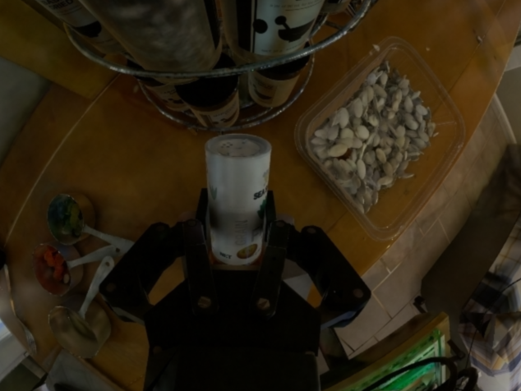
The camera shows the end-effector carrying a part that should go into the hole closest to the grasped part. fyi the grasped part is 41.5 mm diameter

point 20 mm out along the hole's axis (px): [237, 235]
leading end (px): [236, 248]
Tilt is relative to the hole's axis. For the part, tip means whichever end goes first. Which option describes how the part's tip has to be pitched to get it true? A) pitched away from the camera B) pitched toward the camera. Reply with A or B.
B
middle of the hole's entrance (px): [237, 254]
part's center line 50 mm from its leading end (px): [237, 198]
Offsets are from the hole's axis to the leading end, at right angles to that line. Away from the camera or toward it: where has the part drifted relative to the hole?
Away from it
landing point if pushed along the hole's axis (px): [236, 250]
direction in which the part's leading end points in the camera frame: [-0.01, 0.81, 0.59]
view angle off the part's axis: 44°
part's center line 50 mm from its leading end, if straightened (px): [237, 195]
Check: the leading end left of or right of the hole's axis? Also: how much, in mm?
left, 0.6 mm
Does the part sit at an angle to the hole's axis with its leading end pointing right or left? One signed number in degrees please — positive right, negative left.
0
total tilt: 4°
